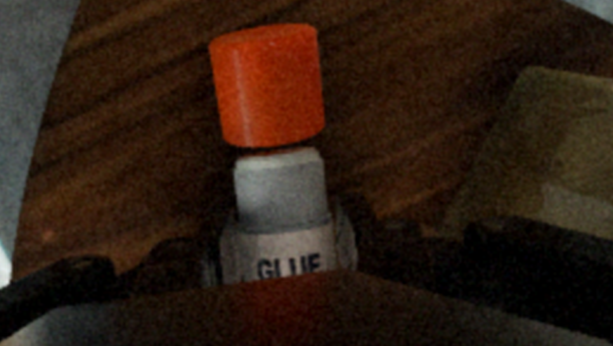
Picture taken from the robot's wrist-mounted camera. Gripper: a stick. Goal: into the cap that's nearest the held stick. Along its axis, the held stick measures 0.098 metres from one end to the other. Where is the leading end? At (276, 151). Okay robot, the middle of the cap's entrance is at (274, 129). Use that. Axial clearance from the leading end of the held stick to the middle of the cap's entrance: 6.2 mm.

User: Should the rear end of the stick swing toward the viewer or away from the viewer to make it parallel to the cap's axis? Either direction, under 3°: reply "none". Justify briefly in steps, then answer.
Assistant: Leading end at (276, 151)
30 mm back along its center line: (288, 259)
If it were straight, that would be at (289, 248)
The difference has a component of 13.7 px toward the viewer
At about 1.71 px/mm, that's 13.7 / 1.71 = 8.0 mm
Its rear end leans asin(8.0 / 30) = 15° that way, so its leading end points away from the viewer
Final answer: Away

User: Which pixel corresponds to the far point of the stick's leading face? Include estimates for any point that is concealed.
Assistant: (275, 149)

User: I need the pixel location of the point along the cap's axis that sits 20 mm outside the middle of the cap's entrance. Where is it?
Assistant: (283, 198)

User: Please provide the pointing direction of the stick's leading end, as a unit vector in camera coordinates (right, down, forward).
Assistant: [-0.12, -0.98, -0.15]

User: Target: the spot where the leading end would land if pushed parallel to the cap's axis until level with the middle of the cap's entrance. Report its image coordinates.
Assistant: (273, 129)

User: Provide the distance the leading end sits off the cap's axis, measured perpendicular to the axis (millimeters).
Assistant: 0.2
